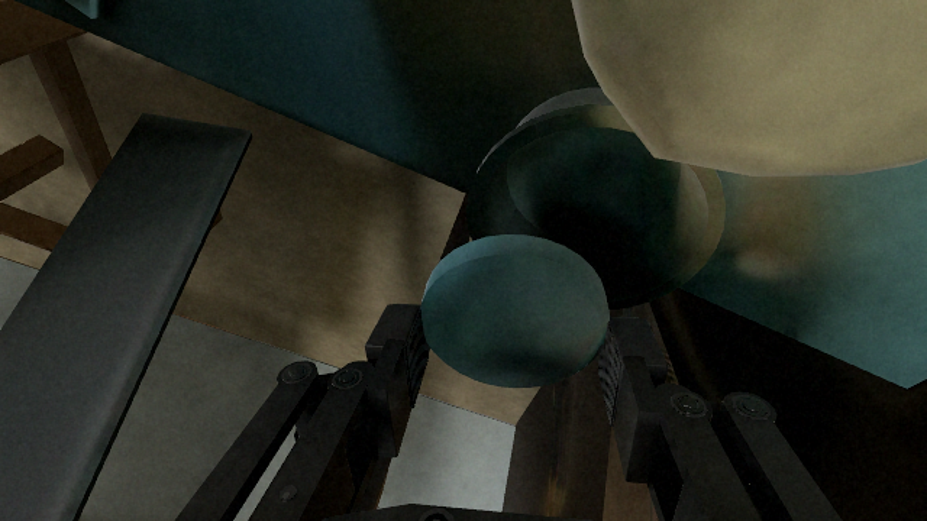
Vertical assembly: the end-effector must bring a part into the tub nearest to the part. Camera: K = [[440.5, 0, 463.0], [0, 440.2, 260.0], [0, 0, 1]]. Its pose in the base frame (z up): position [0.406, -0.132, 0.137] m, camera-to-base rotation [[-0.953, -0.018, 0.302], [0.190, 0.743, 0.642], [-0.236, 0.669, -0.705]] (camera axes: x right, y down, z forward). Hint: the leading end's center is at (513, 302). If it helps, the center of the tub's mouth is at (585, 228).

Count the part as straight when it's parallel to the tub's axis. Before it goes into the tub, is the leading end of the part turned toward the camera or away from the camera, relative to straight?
away
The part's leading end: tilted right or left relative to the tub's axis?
left
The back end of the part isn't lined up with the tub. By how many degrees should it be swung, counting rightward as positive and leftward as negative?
-7°
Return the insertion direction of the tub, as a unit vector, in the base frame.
[0.00, 0.00, -1.00]
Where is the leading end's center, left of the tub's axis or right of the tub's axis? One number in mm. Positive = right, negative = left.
-16.2
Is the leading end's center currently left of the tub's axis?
yes
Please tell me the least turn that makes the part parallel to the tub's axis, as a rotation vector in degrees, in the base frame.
[-4, 8, 0]
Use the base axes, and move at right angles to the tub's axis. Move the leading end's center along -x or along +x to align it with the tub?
-x
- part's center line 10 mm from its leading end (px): (512, 331)
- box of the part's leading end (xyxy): [428, 231, 602, 357]
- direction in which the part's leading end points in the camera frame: [0.11, -0.62, 0.78]
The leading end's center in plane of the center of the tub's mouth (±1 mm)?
no
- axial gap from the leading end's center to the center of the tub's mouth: 32.6 mm
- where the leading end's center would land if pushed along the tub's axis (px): (530, 222)
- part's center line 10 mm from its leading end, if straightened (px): (506, 333)
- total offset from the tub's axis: 16.2 mm
